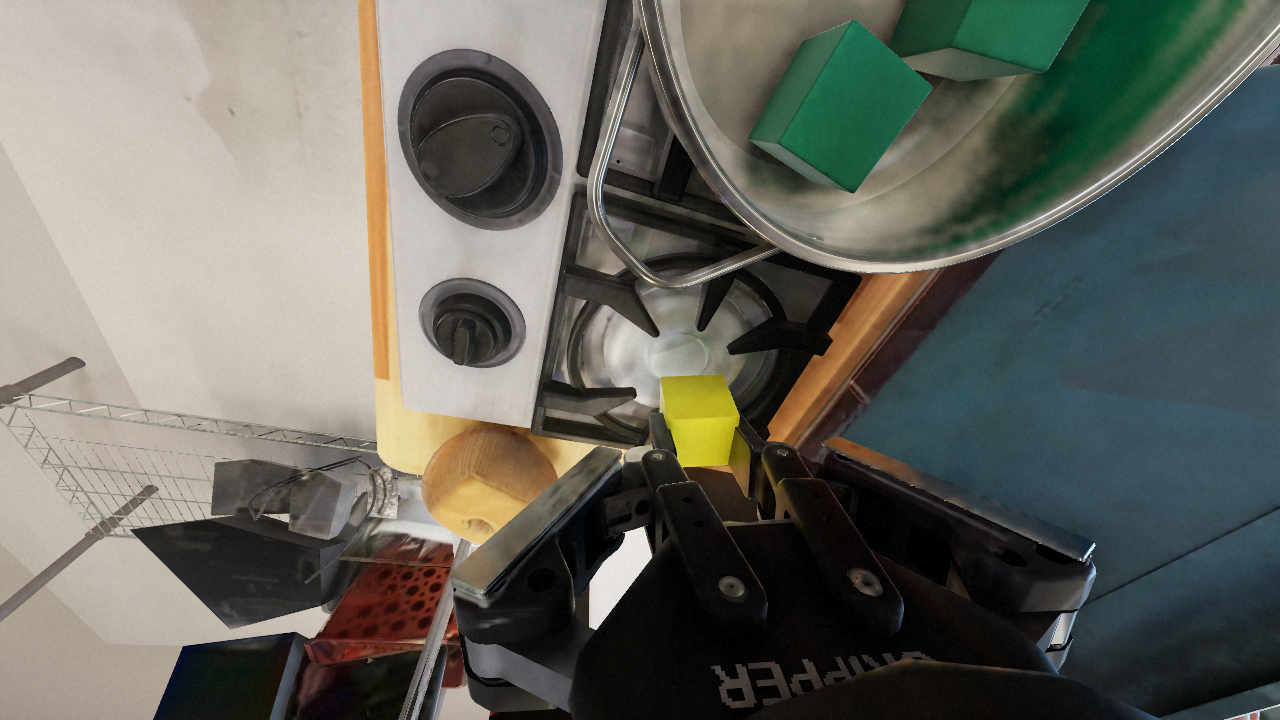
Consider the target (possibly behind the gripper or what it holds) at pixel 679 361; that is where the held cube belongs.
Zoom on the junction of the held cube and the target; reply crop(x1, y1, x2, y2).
crop(600, 320, 780, 500)
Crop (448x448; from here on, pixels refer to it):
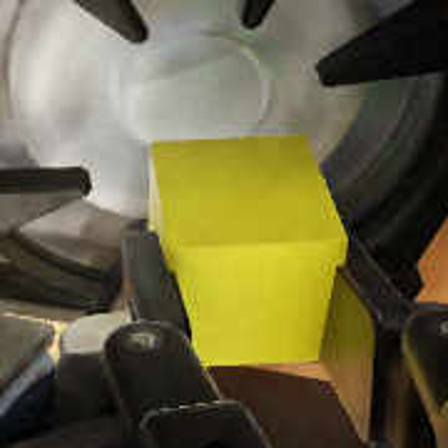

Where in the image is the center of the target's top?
(197, 103)

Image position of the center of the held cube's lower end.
(223, 196)

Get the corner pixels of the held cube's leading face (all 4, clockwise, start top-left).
(150, 139), (306, 132), (289, 247), (147, 254)

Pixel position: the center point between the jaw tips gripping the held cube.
(234, 269)

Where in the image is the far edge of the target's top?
(213, 155)

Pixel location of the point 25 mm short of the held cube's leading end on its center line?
(247, 290)

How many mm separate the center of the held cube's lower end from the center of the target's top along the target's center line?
22.2 mm

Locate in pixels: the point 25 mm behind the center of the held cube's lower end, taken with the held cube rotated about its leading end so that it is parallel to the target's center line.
(250, 289)

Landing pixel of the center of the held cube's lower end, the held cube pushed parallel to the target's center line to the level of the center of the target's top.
(203, 129)

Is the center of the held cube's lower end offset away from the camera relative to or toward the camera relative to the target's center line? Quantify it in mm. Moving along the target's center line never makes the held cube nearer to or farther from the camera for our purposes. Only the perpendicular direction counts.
away, 7.2 mm

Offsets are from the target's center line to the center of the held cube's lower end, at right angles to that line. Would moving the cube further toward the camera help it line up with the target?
Yes

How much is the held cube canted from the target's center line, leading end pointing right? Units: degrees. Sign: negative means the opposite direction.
1

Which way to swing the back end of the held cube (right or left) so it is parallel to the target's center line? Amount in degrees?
right, 1 degree

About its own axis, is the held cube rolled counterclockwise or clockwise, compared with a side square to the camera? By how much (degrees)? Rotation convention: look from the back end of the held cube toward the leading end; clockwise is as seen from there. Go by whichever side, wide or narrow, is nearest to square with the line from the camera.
clockwise, 15 degrees
